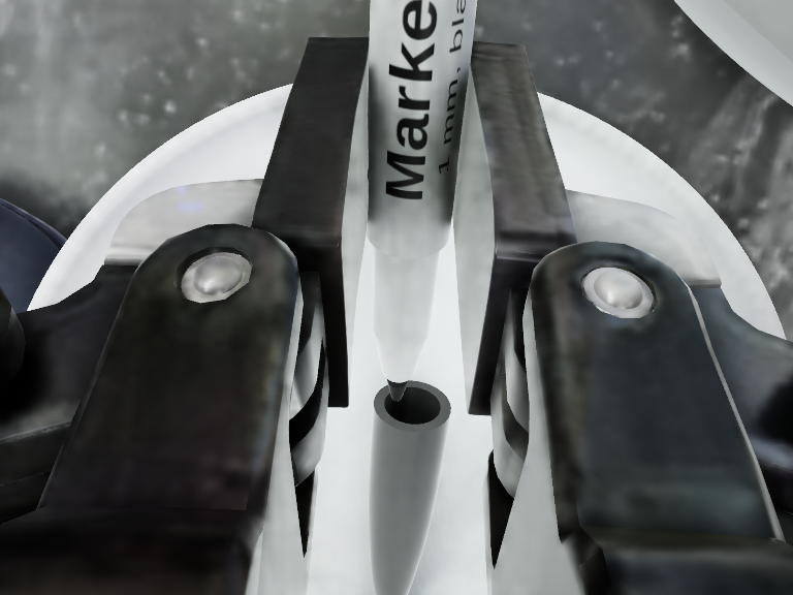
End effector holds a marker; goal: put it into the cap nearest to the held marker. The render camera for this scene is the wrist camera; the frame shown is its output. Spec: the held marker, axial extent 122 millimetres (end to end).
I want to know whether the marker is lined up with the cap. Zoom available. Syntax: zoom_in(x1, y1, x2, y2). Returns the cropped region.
zoom_in(250, 200, 530, 480)
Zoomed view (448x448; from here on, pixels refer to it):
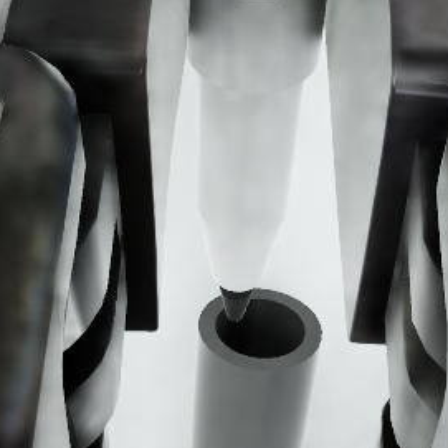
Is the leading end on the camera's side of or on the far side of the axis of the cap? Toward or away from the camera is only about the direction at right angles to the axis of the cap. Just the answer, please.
Camera's side
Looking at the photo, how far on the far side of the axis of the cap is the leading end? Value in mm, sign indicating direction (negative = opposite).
-3.5
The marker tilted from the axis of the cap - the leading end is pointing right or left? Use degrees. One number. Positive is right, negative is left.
1.0
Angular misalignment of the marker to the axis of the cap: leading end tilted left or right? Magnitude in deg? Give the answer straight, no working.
Right, 1.0 deg
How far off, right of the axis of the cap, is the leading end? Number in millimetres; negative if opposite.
-2.7
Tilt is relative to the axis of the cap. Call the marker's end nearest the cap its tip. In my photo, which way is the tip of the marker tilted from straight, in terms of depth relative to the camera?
Away from the camera
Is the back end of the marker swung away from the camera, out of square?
No
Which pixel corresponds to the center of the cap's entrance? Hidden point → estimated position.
(260, 327)
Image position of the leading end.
(234, 318)
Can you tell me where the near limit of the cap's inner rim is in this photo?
(257, 358)
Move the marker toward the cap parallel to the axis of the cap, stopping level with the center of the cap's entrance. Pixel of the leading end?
(231, 347)
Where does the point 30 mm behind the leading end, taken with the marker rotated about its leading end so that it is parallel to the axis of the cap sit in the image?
(261, 53)
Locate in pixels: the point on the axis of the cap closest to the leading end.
(263, 299)
